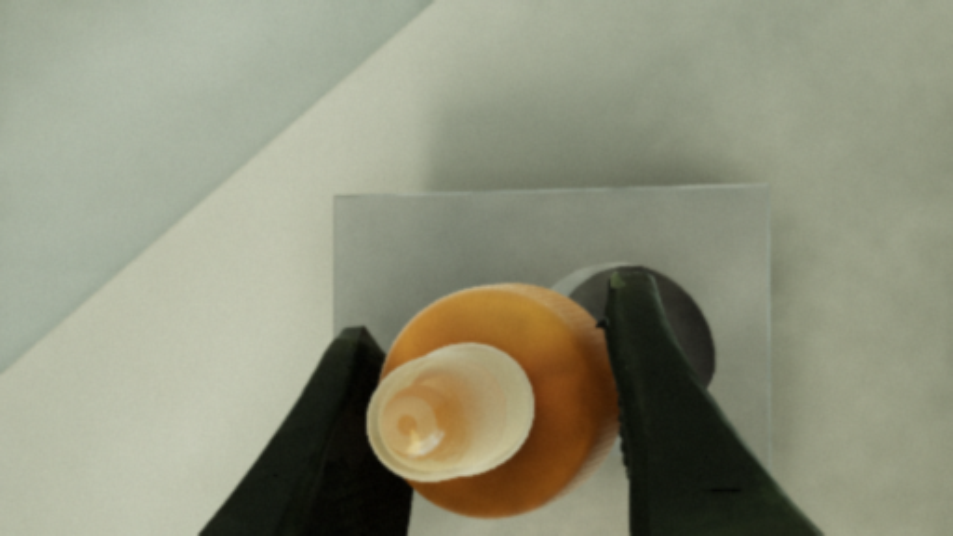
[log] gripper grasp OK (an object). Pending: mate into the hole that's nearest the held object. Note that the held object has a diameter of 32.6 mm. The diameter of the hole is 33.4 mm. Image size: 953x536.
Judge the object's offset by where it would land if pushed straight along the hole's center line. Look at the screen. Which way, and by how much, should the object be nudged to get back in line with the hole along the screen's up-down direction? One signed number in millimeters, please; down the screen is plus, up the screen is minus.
-3 mm
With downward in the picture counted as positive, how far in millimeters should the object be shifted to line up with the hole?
-3 mm
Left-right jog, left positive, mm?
-12 mm
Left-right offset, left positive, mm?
12 mm
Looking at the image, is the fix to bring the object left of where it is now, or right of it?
The fix is to bring it right.
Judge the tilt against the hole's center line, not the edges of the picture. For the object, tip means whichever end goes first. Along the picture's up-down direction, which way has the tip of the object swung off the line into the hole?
Downward
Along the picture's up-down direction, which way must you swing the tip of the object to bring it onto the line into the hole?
Upward
